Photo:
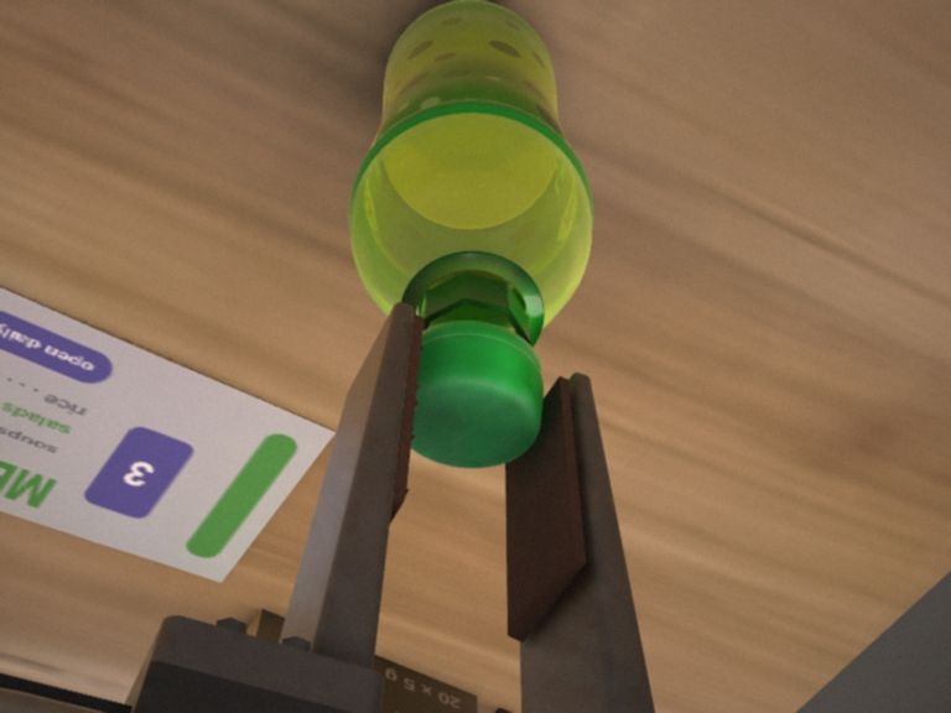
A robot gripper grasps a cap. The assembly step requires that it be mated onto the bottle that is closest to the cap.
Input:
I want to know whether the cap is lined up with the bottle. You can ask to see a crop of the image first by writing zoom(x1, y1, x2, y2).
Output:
zoom(390, 270, 590, 470)
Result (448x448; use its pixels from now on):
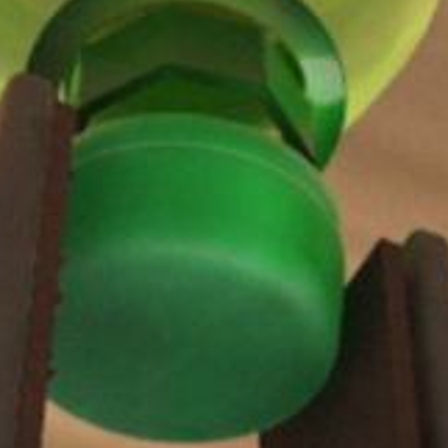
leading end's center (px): [182, 224]
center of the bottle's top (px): [184, 176]
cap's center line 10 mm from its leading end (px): [174, 306]
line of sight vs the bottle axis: 32°
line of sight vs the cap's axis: 48°
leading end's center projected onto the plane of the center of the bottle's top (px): [182, 193]
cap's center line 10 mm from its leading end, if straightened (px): [183, 286]
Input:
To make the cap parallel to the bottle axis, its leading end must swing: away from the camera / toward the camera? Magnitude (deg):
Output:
14° away
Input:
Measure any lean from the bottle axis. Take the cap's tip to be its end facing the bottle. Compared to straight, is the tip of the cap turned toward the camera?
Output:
Yes
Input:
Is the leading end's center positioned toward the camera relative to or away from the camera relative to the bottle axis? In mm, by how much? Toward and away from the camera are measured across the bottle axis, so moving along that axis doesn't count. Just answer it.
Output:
2 mm away
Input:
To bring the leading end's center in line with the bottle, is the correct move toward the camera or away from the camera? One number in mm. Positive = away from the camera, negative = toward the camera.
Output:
-2
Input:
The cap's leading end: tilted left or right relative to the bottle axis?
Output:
right
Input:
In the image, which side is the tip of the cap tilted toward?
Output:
Right
